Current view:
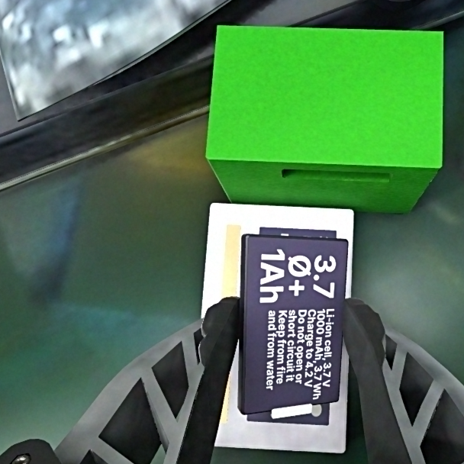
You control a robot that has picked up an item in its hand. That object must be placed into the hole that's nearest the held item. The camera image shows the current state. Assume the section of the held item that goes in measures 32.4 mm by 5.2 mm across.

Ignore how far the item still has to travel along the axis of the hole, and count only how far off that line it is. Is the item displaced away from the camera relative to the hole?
No
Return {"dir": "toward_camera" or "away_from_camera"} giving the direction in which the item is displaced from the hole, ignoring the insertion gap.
{"dir": "toward_camera"}
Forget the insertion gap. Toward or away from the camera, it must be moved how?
Away from the camera
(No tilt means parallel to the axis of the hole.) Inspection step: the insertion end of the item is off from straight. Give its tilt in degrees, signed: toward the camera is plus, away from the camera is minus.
15.5°
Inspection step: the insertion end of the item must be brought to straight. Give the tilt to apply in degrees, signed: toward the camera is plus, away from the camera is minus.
-15.5°
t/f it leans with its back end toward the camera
false
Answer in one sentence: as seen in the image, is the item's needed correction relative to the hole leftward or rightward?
Its needed correction is rightward.
